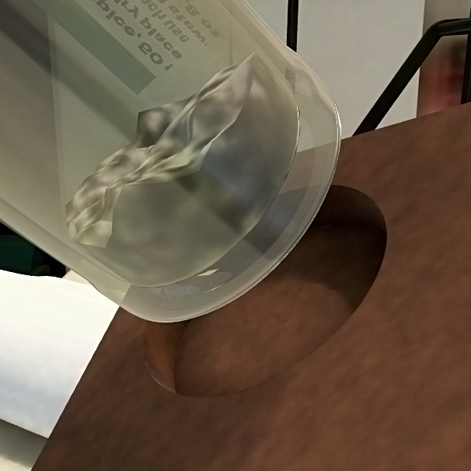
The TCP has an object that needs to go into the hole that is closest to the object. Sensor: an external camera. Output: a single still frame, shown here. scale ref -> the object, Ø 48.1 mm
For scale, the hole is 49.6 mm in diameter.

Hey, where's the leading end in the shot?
[217, 199]
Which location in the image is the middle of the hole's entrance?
[253, 285]
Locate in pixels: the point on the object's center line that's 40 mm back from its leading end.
[41, 48]
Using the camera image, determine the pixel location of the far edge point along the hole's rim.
[213, 232]
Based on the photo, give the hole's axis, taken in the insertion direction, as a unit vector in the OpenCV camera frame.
[0.63, 0.59, 0.50]
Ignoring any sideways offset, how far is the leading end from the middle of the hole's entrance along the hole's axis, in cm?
1.81 cm
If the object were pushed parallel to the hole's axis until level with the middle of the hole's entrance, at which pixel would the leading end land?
[271, 269]
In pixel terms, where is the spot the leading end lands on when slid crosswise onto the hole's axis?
[198, 217]
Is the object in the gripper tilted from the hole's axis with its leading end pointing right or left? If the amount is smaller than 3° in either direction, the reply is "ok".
Right
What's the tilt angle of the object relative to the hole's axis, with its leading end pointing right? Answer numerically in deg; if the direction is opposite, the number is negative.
+9
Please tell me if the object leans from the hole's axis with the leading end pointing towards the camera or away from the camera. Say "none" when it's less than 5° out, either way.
Away
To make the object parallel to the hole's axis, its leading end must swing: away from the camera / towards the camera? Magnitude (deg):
Towards, 8°
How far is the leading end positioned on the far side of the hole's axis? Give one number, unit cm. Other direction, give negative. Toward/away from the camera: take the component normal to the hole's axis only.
+0.05
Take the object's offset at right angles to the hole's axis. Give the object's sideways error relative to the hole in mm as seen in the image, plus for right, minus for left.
+4.2 mm
